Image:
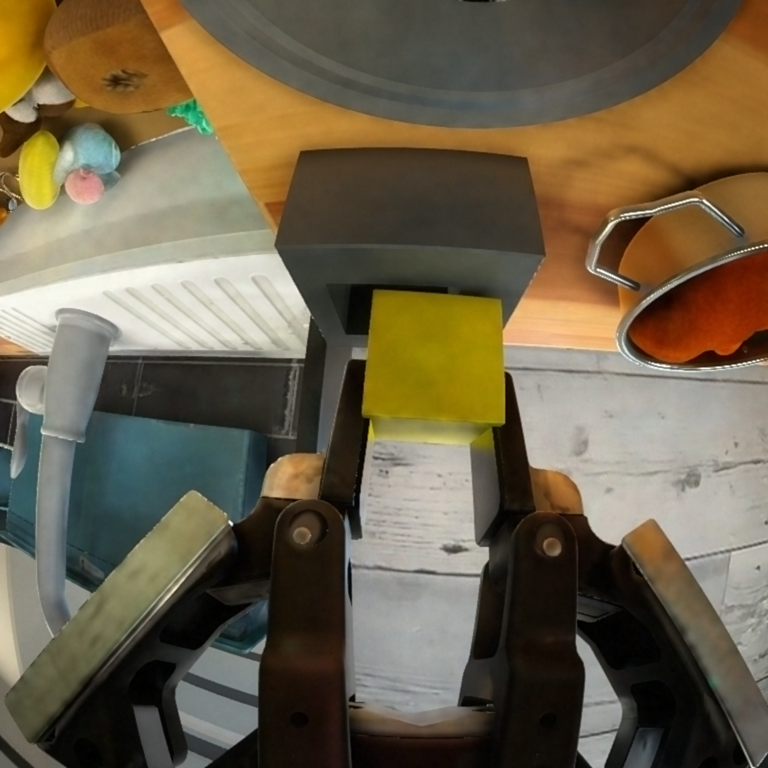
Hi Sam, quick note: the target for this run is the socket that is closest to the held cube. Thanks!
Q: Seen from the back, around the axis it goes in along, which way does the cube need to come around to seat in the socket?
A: Counterclockwise

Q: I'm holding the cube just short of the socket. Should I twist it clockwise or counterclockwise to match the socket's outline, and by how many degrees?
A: Counterclockwise, 3 degrees.

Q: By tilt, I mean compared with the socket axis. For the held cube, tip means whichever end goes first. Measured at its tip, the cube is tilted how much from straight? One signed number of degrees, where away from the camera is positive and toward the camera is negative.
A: +2°

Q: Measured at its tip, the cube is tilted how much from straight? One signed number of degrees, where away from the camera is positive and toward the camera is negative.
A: +2°

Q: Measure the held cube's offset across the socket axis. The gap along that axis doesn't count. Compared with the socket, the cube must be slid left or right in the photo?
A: Left

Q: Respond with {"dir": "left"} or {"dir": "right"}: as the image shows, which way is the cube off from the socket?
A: {"dir": "right"}

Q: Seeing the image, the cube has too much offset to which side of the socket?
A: The right

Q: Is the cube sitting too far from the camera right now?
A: No
